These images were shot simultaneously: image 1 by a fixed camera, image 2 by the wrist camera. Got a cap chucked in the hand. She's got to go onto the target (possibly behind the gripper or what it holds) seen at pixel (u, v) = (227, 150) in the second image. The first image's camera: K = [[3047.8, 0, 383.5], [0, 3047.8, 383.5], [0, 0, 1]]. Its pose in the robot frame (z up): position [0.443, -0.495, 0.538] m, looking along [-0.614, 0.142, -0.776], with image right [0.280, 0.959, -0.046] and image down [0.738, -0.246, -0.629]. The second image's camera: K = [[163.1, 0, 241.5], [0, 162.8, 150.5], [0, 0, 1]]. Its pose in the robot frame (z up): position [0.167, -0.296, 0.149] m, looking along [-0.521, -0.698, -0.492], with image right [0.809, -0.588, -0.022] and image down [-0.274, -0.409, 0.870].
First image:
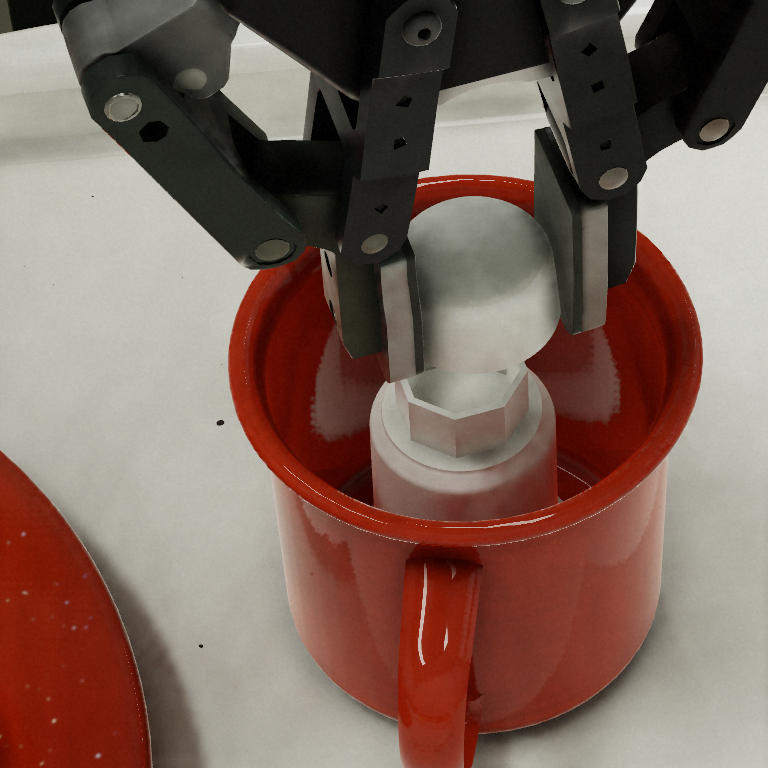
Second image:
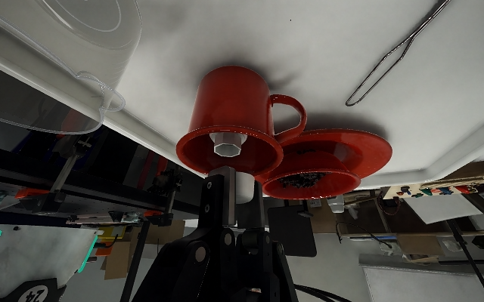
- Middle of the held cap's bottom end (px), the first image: (475, 306)
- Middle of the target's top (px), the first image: (461, 366)
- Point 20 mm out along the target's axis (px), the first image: (459, 300)
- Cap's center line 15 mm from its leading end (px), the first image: (472, 254)
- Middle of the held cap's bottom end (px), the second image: (234, 179)
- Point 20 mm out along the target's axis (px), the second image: (225, 170)
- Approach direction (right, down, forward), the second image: [0.02, -0.87, 0.49]
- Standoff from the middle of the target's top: 29.9 mm
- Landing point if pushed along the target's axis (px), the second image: (236, 147)
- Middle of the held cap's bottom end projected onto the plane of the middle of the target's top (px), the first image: (478, 406)
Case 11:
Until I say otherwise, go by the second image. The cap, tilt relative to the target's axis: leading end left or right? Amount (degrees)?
Left, 1.1 degrees
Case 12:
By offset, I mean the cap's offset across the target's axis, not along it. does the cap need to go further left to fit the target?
yes
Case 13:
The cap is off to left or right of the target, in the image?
Right
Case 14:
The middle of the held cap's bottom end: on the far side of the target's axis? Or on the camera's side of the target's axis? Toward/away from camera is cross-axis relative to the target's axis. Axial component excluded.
Camera's side
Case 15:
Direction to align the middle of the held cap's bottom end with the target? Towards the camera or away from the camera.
Away
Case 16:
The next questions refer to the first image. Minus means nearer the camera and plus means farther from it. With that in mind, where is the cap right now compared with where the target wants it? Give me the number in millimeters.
-10.1 mm
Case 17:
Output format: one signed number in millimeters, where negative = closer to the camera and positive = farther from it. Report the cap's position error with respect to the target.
-10.1
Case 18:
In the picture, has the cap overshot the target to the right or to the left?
It has overshot to the right.
